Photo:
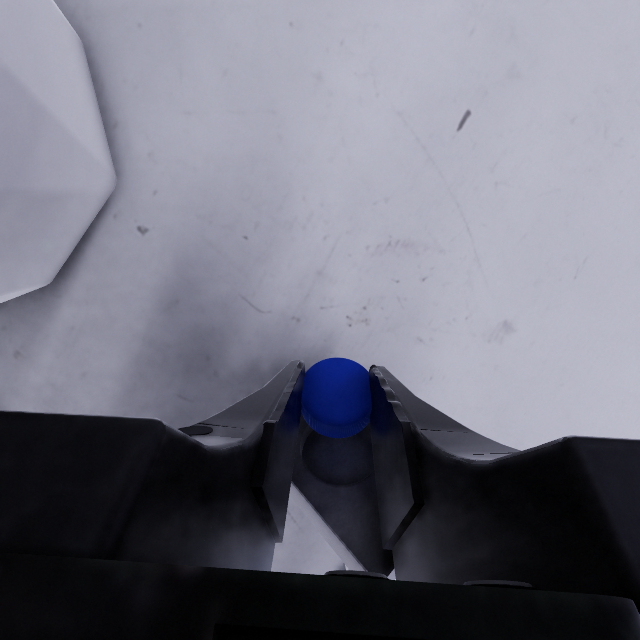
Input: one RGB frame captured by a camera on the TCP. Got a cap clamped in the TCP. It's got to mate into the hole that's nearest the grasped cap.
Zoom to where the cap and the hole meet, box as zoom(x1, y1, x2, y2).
zoom(260, 300, 490, 530)
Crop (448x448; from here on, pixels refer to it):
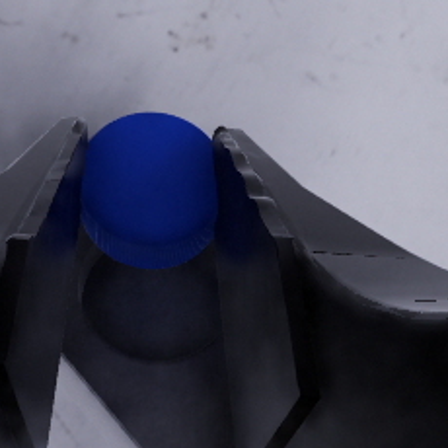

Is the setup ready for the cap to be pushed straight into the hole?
Not yet. Tilt the cap's rear end 4° to the left and 8° away from the viewer, pivoting on its leading end. Shift the cap 13 mm toward the viewer. Then push it straight in.
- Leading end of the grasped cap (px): (150, 199)
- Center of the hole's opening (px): (156, 282)
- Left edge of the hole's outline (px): (77, 286)
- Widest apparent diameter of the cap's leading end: 144 px
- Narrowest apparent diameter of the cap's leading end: 130 px
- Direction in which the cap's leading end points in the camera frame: [0.00, 0.65, 0.76]
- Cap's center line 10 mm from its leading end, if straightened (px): (148, 171)
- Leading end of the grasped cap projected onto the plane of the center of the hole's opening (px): (151, 228)
